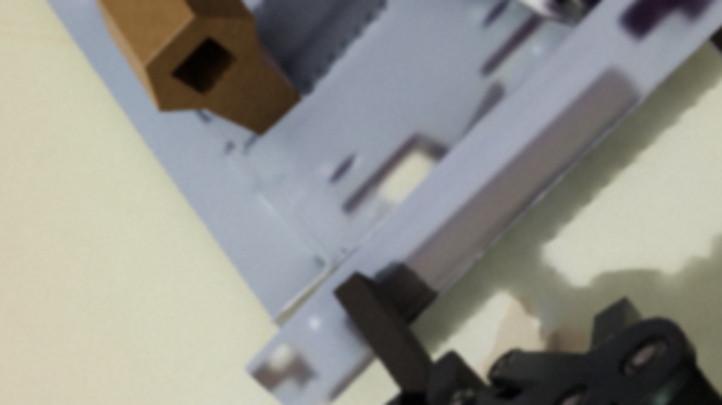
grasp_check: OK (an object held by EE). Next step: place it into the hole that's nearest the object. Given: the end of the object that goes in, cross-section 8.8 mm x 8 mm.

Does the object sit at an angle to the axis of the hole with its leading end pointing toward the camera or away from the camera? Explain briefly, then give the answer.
If it were straight, the object would be seen about 71° from end-on
It's seen about 63° from end-on
Its rear end leans 71 - 63 = 8° toward the camera, so its leading end points away from the camera
=> Away

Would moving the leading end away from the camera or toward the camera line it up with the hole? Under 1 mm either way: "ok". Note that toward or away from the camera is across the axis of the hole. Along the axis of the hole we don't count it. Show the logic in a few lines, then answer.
Leading end at (352, 284), hole at (206, 67)
Gap along the axis ≈ 65.7 mm
Pushed straight in, it lands at (212, 75)
Its miss has a component of 9.9 px away from the camera
Scale that way ≈ 2.74 px/mm
Offset = 9.9 / 2.74 = 3.6 mm
=> Toward

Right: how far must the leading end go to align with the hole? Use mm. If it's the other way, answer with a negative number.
-0.1

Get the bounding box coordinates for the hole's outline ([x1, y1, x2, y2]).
[169, 35, 241, 95]

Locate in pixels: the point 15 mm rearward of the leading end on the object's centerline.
(386, 334)

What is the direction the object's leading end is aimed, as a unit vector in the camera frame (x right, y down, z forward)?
[-0.54, -0.78, 0.32]

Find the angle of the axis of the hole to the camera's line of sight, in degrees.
52

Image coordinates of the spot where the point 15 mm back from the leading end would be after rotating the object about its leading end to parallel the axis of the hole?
(387, 337)
